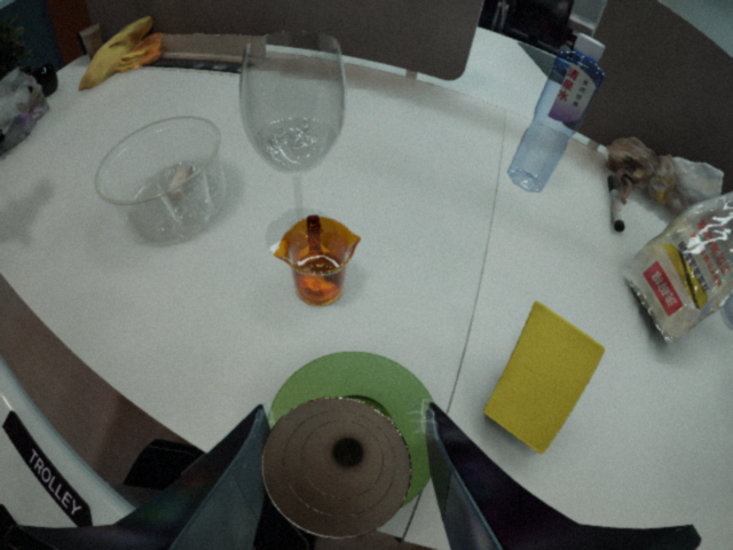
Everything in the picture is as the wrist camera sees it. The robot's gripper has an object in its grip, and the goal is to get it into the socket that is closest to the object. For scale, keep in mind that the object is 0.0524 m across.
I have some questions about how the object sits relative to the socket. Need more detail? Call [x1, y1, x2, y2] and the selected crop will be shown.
[210, 300, 460, 550]
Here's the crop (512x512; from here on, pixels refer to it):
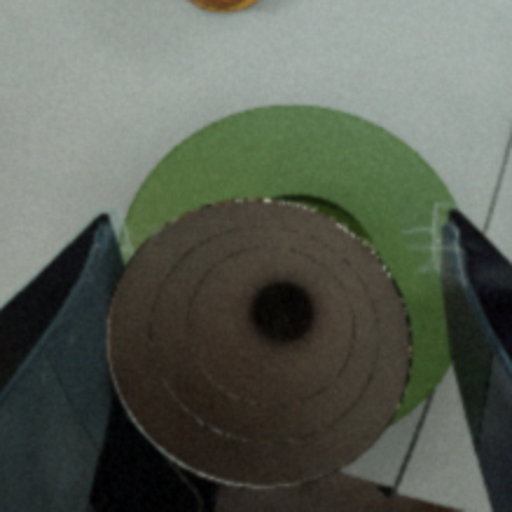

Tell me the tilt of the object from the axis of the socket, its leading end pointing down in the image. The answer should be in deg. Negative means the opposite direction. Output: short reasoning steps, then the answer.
Leading end at [301, 284]
50 mm back along its center line: [290, 299]
If it were straight, that would be at [315, 263]
The difference has a component of 35.3 px down in the image
At about 3.95 px/mm, that's 35.3 / 3.95 = 8.9 mm
Its back end leans asin(8.9 / 50) = 10° that way, so its leading end points up in the image
=> -10

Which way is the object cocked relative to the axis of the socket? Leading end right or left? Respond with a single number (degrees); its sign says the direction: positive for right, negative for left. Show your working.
Leading end at [301, 284]
50 mm back along its center line: [290, 299]
If it were straight, that would be at [315, 263]
The difference has a component of 24.2 px left
At about 4.1 px/mm, that's 24.2 / 4.1 = 5.9 mm
Its back end leans asin(5.9 / 50) = 7° that way, so its leading end points right
=> +7

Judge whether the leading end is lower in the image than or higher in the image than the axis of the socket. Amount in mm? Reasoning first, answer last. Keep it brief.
Leading end at [301, 284], socket at [297, 272]
Gap along the axis ≈ 7.1 mm
Pushed straight in, it lands at [299, 286]
Its miss has a component of 13.2 px down in the image
Scale that way ≈ 2.99 px/mm
Offset = 13.2 / 2.99 = 4.4 mm
=> lower, 4.4 mm
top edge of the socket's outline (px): [298, 194]
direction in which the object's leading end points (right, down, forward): [0.02, 0.39, 0.92]
